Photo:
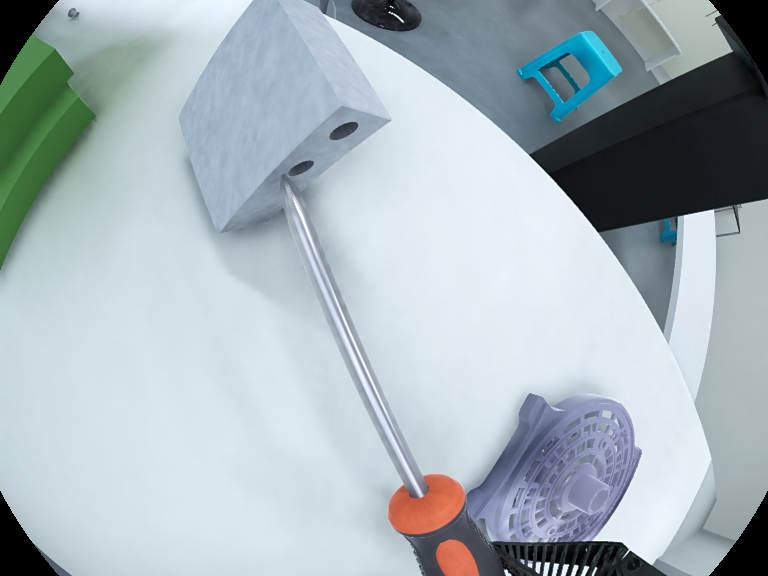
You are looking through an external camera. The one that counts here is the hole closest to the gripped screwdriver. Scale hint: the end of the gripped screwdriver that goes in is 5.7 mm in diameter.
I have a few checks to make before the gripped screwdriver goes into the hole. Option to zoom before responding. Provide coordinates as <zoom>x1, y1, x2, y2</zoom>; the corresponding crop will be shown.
<zoom>210, 140, 370, 300</zoom>
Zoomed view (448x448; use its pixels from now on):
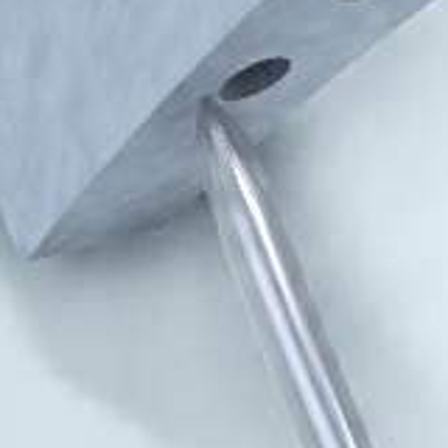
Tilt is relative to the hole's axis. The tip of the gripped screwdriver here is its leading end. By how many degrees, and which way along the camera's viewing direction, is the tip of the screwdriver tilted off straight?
5° away from the camera
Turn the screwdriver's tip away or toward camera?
toward
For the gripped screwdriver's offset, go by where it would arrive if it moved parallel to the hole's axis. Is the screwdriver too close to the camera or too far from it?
Too close
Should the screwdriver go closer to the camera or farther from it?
Farther
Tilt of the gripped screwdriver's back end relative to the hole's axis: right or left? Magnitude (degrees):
Left, 5°
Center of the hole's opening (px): (255, 79)
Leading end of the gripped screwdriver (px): (205, 99)
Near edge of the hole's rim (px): (249, 65)
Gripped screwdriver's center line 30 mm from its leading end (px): (320, 406)
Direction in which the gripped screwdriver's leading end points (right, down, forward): [-0.38, -0.92, -0.01]
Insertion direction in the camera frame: [-0.45, -0.89, -0.10]
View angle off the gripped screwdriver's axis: 63°
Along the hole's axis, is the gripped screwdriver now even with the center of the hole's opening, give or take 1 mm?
Yes
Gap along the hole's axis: 0.7 mm
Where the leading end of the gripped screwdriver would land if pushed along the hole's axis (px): (202, 93)
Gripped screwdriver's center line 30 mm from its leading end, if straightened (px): (348, 394)
